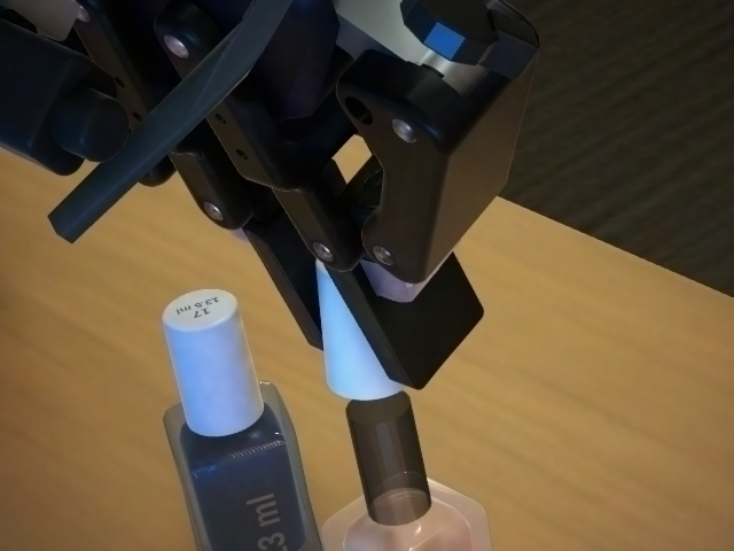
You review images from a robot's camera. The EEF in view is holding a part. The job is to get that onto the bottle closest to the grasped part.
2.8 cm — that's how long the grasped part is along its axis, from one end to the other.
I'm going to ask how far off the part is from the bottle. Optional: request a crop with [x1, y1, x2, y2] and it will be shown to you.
[300, 330, 430, 460]
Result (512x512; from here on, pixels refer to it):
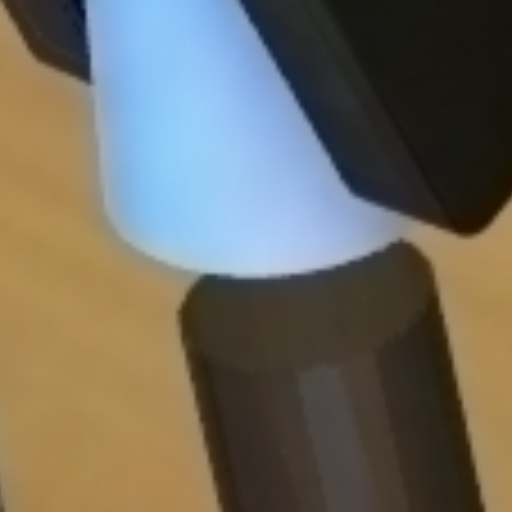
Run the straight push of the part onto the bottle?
No. Swing the part's rear end 6° to the left, pivoting on its leading end. Then slide it straight on.
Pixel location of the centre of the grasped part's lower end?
(275, 187)
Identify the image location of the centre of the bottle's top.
(306, 297)
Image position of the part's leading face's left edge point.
(105, 210)
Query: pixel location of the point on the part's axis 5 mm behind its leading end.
(267, 103)
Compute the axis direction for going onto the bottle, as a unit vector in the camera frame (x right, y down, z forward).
[0.18, 0.85, 0.50]
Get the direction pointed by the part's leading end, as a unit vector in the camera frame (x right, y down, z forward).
[0.09, 0.87, 0.49]
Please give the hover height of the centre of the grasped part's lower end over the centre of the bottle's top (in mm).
7.1 mm
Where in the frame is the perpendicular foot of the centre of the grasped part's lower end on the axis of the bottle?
(280, 182)
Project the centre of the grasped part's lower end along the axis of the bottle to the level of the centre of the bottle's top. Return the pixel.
(301, 302)
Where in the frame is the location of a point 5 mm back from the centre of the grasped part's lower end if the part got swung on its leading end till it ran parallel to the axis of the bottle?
(257, 105)
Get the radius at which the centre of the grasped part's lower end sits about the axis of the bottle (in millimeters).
0.5 mm
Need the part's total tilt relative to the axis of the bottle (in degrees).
6°
